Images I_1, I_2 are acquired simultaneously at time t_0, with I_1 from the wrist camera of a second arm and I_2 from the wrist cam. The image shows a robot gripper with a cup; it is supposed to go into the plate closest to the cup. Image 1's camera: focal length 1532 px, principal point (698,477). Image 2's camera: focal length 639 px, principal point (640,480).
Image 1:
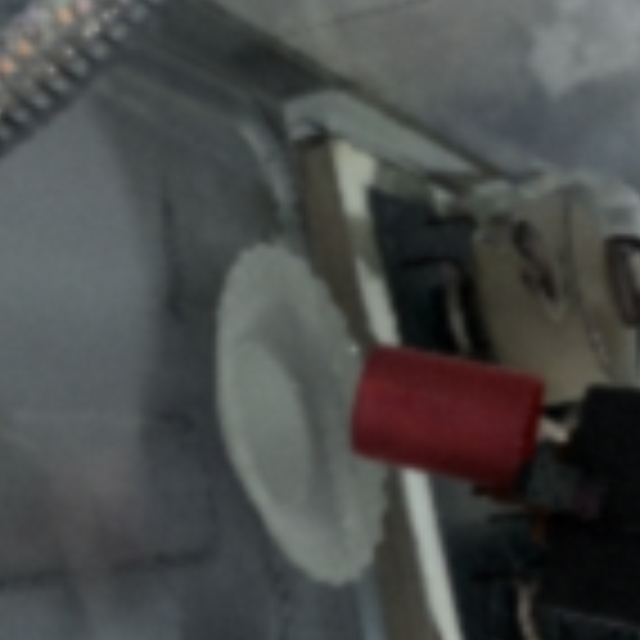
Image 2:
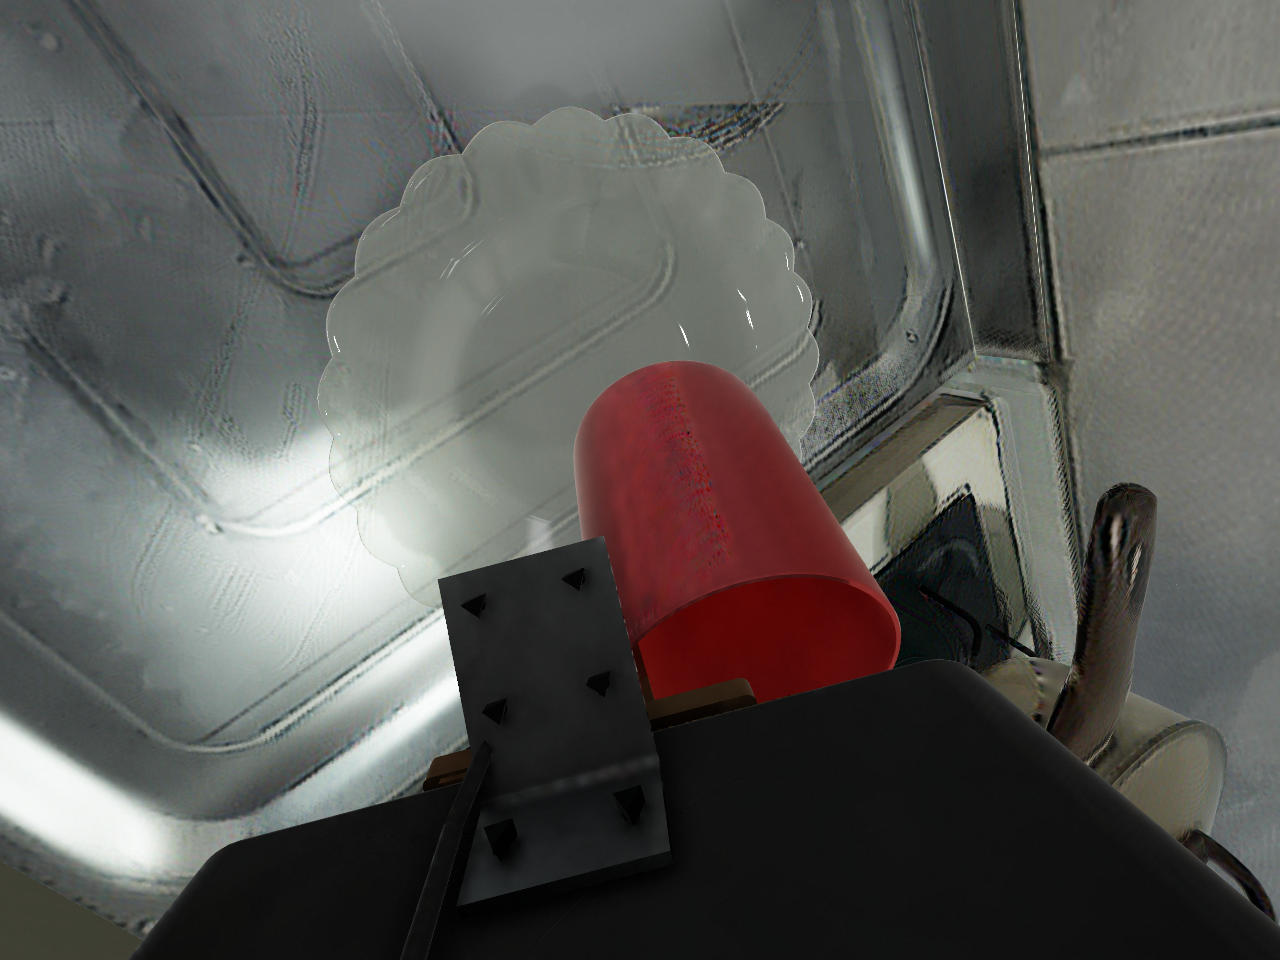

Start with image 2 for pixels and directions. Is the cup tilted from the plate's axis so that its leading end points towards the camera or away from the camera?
Away
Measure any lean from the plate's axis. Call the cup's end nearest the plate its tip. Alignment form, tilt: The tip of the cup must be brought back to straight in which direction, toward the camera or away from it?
The tip must be brought back 6° toward the camera.
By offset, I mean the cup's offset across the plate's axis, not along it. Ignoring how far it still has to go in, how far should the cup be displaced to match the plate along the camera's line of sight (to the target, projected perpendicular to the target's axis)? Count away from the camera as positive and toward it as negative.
-11.2 mm
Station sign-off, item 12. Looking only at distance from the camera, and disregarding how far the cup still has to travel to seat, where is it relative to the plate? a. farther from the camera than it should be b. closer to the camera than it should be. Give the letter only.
a
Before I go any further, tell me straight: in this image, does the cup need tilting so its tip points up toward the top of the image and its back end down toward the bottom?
No
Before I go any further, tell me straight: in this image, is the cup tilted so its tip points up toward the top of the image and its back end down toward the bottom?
Yes
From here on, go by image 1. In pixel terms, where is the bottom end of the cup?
(367,399)
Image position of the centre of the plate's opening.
(310,414)
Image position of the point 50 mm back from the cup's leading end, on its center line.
(444,415)
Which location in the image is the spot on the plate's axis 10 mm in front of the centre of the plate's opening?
(324,411)
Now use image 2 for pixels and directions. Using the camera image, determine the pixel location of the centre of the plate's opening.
(613,407)
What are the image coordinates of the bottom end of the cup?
(670,445)
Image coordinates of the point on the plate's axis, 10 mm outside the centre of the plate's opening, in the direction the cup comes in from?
(624,411)
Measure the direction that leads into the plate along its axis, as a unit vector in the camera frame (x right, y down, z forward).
[-0.46, -0.27, 0.85]
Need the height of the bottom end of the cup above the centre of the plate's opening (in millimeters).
34.3 mm
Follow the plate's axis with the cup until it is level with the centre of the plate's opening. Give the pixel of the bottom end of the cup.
(630,427)
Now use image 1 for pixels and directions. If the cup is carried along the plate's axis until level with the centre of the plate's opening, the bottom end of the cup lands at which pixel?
(317,410)
